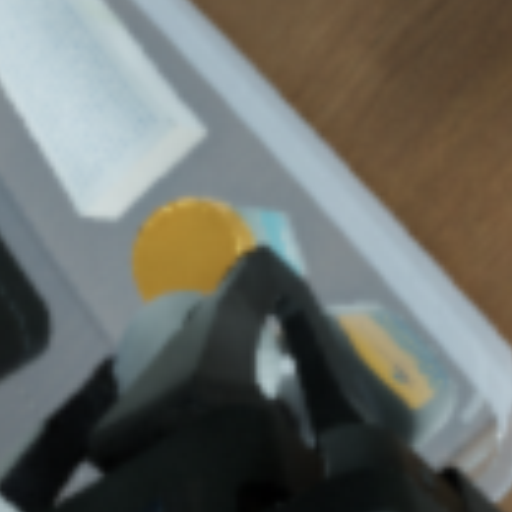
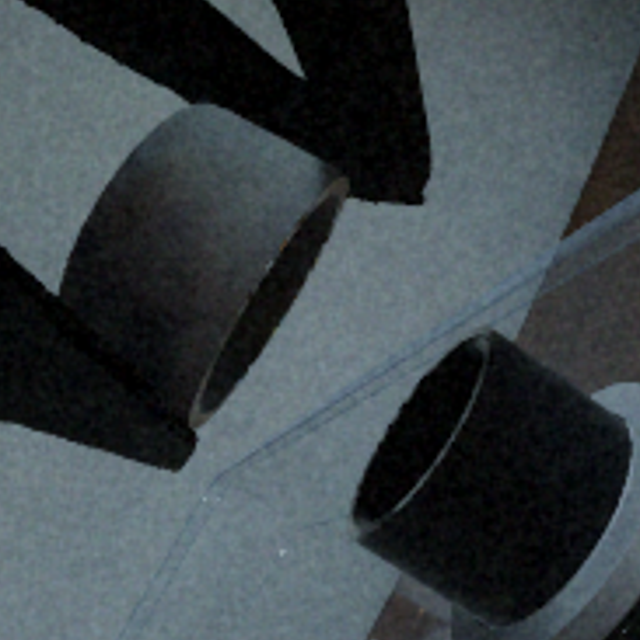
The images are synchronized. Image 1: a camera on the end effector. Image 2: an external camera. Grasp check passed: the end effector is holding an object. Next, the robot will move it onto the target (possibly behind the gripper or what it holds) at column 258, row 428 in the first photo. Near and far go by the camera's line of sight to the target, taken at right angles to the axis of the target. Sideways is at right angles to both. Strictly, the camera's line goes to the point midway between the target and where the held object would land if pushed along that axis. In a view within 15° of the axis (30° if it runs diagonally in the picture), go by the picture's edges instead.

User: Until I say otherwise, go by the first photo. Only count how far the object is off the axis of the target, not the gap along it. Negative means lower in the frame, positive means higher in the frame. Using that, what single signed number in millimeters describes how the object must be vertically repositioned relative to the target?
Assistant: -15 mm
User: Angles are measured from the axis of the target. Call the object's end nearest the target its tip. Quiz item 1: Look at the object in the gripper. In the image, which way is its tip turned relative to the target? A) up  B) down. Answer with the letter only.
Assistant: B
